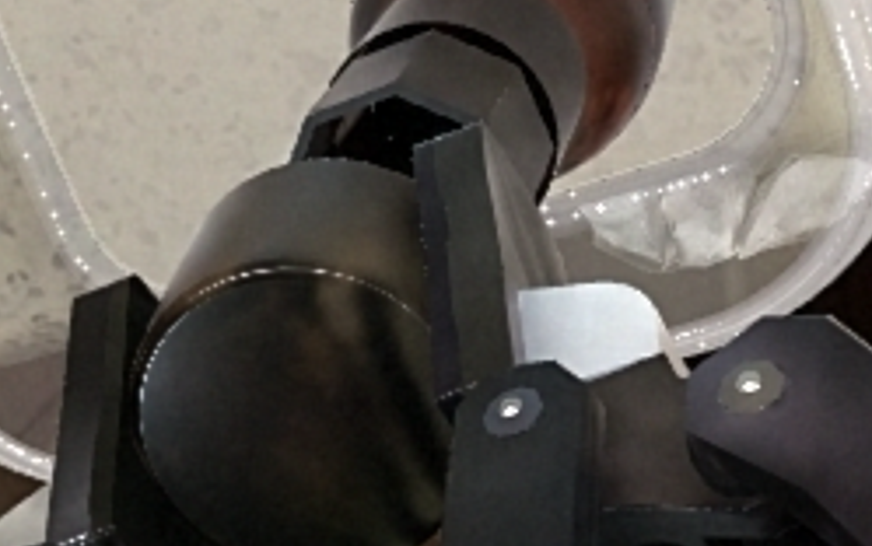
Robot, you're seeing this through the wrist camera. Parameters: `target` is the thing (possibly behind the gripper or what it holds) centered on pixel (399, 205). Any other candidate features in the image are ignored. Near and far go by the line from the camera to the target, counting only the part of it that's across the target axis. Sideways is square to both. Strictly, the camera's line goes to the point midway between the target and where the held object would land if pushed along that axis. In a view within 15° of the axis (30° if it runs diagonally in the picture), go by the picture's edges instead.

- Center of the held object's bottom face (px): [337, 308]
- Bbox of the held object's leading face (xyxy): [180, 156, 498, 450]
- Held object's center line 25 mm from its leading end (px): [304, 427]
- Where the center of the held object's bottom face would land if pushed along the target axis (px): [375, 246]
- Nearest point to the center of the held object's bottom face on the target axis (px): [362, 265]
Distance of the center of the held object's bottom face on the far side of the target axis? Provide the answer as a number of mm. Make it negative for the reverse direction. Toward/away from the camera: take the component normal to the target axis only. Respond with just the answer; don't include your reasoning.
6
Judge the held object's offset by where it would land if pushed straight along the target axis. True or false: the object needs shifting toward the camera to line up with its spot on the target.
True
